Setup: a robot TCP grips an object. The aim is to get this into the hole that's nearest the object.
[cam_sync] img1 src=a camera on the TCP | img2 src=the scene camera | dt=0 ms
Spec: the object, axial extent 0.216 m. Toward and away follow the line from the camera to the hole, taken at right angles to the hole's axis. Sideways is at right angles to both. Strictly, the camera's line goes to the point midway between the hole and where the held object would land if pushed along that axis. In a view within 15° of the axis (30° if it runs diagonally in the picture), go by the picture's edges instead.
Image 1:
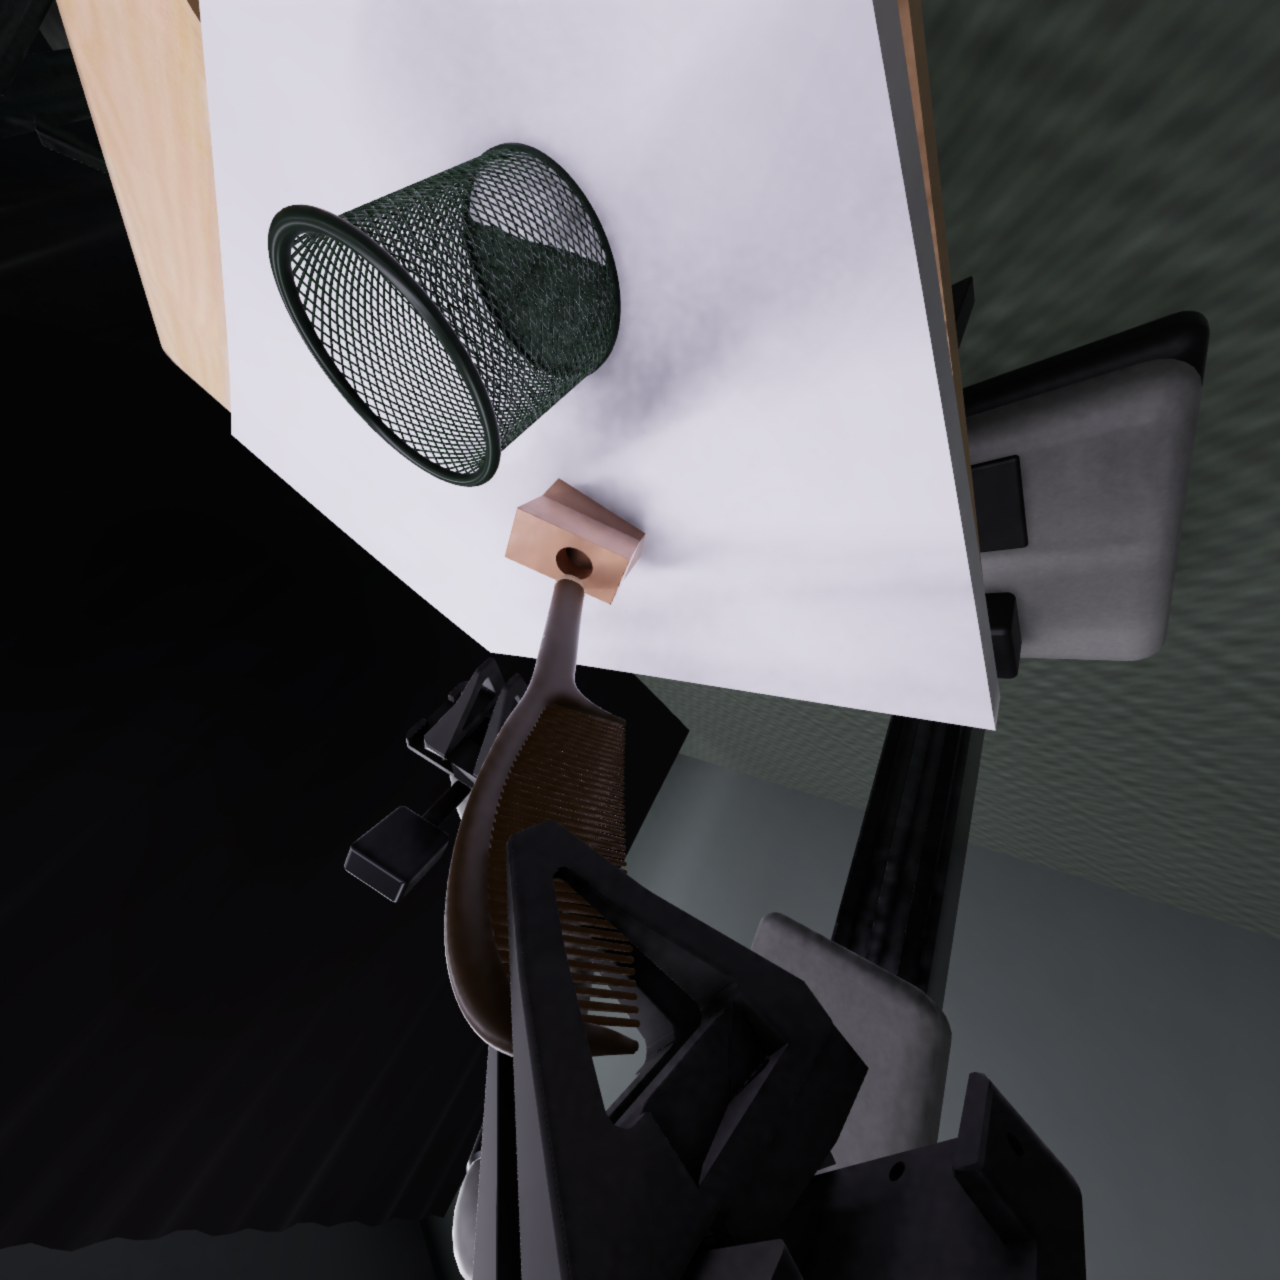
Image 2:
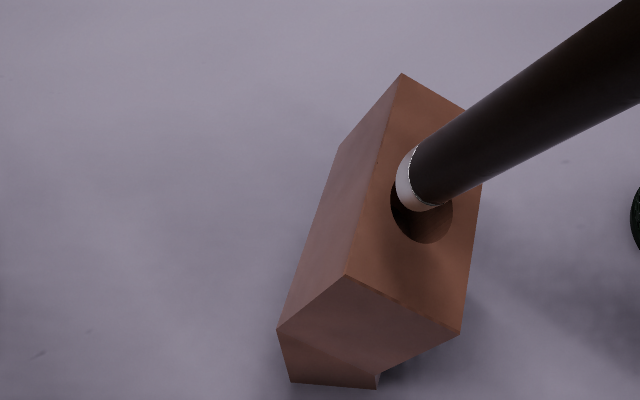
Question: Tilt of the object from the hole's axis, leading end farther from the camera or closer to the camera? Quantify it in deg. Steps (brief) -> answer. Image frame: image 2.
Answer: Leading end at [417, 181]
50 mm back along its center line: [549, 100]
If it were straight, that would be at [556, 59]
The difference has a component of 27.0 px closer to the camera
At about 2.83 px/mm, that's 27.0 / 2.83 = 9.5 mm
Its tail end leans asin(9.5 / 50) = 11° that way, so its leading end points farther from the camera
Answer: 11° farther
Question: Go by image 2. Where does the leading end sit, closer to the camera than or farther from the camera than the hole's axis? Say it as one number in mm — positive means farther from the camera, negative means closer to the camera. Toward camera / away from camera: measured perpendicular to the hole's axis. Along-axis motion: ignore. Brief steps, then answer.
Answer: Image 2: leading end at [417, 181], hole at [422, 204]
Image 1: leading end at [570, 583], hole at [574, 563]
Let g be the gap along the axis, d the offset away from image 2's camera, and s the offset downward in image 2
s ≈ -5.5 mm
In image 2 it looks 2.9 mm out along the axis: 0.7 g + 0.71 d + 0.02 s = 2.9
In image 1 it looks 6.8 mm across the axis (right is positive): -0.99 d + 0.13 s = 6.8
Solving: g = 12.0 mm, d = -7.6 mm
Answer: -7.6
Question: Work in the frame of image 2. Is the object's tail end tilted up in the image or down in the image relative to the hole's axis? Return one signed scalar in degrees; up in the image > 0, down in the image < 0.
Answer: -6
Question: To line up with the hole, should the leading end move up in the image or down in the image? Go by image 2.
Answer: Down
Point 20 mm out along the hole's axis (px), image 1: [564, 573]
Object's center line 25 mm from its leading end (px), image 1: [567, 602]
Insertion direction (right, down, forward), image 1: [0.14, -0.47, 0.87]
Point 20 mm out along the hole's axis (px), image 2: [465, 169]
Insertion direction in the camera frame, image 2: [-0.42, 0.45, 0.79]
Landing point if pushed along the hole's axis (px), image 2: [393, 202]
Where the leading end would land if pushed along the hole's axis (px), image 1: [576, 577]
